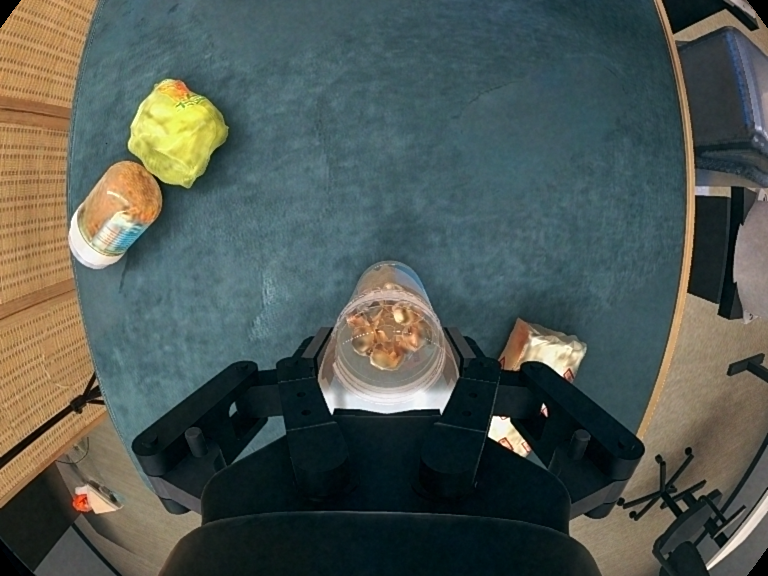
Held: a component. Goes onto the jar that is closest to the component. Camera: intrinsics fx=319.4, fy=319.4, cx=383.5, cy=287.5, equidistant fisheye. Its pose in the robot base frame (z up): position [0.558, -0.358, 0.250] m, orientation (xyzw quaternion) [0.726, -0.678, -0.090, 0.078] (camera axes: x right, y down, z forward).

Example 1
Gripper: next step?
Tilt the component's rear end 6° toward the viewer, pivoting on its leading end. Move the component 0.6 mm to the left. Then guide it straight on.
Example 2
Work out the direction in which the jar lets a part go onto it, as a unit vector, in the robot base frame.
[0.00, 0.00, -1.00]
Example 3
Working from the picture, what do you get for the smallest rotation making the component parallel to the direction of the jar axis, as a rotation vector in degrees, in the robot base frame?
[-1, 6, 0]
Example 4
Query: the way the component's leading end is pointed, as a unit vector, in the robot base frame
[0.11, 0.02, -0.99]
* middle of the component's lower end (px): (388, 370)
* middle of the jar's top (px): (387, 355)
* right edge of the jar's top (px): (447, 356)
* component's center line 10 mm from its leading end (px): (388, 384)
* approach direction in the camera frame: [0.02, -0.24, 0.97]
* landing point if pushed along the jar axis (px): (389, 356)
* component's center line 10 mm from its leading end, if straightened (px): (388, 382)
